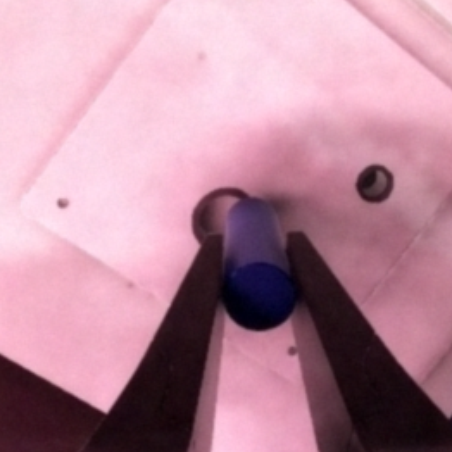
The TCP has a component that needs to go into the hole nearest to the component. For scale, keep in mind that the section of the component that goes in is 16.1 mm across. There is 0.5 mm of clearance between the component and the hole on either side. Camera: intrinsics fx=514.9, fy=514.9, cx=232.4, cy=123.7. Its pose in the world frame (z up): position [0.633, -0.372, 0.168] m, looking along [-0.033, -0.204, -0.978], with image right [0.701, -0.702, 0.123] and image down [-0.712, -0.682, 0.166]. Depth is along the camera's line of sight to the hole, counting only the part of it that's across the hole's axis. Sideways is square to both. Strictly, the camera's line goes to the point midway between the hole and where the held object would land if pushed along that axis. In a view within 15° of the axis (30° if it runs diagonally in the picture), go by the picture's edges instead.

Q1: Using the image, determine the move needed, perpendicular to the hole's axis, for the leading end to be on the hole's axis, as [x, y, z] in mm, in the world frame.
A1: [-6.1, 4.8, 0.0]
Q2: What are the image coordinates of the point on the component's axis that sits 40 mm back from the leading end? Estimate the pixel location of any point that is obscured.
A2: [257, 277]
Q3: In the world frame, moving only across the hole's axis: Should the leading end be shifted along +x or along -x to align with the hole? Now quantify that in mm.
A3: -x, 6.1 mm
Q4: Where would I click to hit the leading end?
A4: [251, 221]
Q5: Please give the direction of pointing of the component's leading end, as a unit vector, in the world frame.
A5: [0.07, -0.11, -0.99]
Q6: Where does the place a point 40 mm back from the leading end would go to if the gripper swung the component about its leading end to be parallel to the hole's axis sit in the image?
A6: [278, 281]
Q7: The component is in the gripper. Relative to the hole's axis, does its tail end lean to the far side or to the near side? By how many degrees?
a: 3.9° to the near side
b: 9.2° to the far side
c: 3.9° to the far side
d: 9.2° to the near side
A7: a
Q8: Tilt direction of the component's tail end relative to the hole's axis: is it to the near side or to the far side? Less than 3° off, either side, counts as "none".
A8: near side
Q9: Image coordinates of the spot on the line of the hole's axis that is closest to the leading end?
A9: [227, 225]
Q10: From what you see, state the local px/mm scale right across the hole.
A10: 3.2
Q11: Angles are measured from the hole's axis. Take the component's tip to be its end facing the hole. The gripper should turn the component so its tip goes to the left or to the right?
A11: So the tip goes to the left.
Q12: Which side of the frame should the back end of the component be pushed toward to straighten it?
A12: Right
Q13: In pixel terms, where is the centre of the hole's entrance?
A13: [226, 221]
